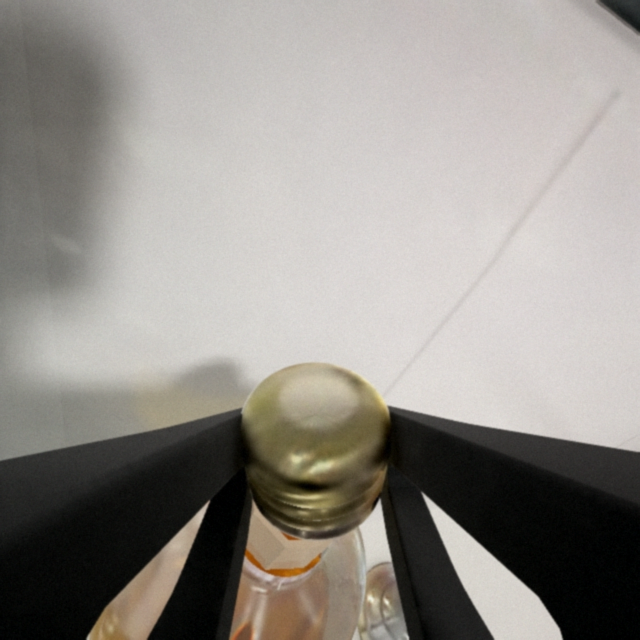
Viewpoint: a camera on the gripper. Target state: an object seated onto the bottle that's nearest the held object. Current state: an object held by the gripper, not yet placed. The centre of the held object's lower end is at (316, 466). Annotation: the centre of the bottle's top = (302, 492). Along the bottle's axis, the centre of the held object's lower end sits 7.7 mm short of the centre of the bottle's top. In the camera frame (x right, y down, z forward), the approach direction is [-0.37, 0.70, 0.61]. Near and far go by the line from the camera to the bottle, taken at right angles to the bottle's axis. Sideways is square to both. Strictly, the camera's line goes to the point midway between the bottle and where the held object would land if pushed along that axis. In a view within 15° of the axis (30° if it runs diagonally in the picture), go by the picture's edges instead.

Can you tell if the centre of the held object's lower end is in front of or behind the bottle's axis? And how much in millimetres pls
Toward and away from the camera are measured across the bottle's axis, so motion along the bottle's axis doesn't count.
2.0 mm behind
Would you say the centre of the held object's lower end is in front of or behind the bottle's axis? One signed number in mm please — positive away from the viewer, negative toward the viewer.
+2.0
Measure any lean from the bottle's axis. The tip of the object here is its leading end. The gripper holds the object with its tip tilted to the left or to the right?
The tip is tilted to the right.
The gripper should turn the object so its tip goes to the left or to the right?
So the tip goes to the left.
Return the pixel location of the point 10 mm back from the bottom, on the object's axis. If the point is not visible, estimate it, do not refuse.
(317, 441)
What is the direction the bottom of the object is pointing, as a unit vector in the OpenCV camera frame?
[-0.03, 0.76, 0.65]
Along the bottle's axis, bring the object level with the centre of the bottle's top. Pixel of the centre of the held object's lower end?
(304, 482)
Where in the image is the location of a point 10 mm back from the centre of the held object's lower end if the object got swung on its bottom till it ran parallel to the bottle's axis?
(334, 443)
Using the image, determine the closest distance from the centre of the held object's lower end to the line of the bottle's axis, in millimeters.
2.3
